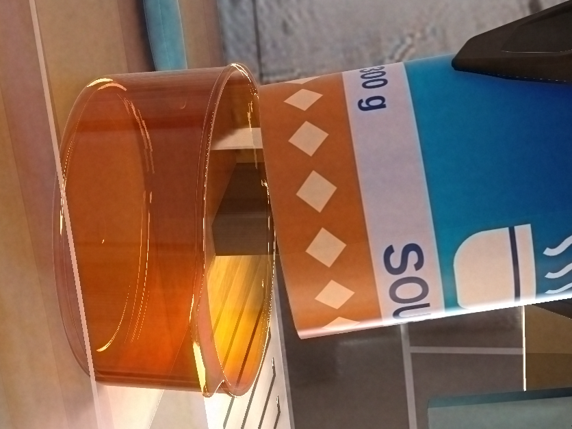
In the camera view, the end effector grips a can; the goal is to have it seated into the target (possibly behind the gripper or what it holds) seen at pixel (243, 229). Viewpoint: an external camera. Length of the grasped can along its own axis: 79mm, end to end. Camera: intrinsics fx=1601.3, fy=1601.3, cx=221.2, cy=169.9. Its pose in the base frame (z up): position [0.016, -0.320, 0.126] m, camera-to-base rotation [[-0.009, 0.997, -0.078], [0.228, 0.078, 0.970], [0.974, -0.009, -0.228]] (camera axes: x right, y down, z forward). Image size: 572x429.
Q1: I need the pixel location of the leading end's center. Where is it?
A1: [280, 212]

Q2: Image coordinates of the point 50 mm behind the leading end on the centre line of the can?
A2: [476, 180]

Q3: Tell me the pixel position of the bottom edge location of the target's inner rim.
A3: [243, 389]

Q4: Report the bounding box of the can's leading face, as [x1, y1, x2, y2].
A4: [257, 85, 301, 339]

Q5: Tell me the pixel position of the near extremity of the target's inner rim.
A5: [205, 230]

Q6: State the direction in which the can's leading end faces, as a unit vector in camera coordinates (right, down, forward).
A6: [-0.98, 0.16, 0.09]

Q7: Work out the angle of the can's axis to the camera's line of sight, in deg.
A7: 87 degrees

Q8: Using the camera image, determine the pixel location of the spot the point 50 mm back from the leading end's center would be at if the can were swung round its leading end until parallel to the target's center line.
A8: [478, 211]

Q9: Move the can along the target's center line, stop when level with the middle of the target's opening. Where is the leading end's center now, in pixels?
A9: [246, 212]

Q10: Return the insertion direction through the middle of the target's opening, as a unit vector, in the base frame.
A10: [0.00, 0.00, -1.00]

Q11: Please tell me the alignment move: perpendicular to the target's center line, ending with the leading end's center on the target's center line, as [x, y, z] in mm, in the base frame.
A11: [4.5, -3.1, 0.0]

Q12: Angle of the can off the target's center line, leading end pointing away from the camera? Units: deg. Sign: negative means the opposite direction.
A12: -8

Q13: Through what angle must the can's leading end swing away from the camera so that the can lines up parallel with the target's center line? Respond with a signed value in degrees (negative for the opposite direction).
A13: 8

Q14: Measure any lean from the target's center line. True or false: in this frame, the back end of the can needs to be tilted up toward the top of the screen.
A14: False

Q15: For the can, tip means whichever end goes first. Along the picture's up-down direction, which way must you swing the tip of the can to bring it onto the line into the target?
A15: Upward

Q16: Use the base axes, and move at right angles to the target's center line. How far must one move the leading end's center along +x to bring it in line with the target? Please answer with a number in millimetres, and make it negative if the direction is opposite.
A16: 4.5

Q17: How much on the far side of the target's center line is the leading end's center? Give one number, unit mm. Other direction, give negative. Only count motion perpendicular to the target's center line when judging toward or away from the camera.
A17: 3.3

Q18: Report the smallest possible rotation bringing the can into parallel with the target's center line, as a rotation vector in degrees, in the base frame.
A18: [7, 9, 0]

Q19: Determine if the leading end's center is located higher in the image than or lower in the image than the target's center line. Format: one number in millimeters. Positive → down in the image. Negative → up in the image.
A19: -4.4

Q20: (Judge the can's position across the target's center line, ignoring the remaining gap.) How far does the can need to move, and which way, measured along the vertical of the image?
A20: 4.4 mm toward the bottom
